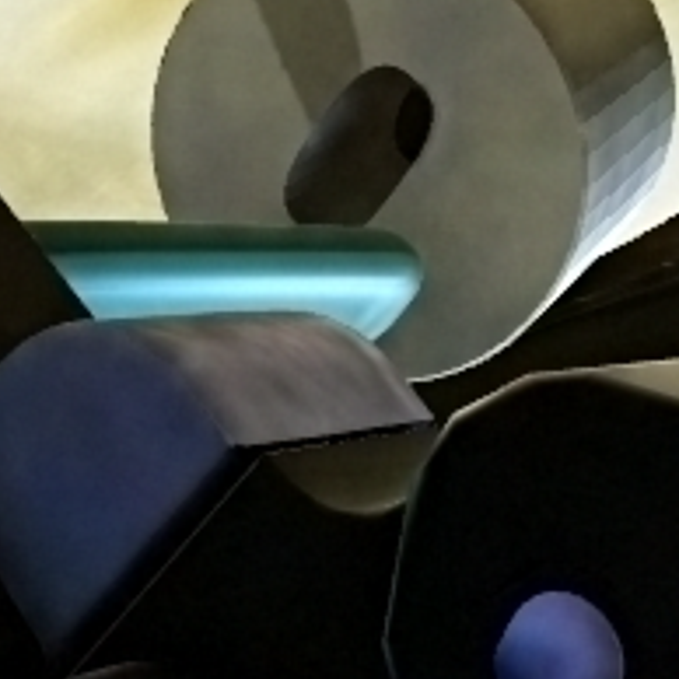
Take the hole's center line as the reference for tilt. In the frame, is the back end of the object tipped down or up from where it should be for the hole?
up
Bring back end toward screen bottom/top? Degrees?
Toward screen bottom, 15°
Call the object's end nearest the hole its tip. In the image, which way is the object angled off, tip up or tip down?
Tip down
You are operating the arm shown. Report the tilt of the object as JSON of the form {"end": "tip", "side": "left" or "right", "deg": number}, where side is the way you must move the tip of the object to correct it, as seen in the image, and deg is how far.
{"end": "tip", "side": "left", "deg": 4}
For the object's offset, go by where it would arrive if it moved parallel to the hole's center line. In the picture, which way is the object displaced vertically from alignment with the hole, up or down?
Down
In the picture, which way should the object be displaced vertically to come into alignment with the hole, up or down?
Up
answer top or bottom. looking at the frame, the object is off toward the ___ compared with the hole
bottom
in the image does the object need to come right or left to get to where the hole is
left
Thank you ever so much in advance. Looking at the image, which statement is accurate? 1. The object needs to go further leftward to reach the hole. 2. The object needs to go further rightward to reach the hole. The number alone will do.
1
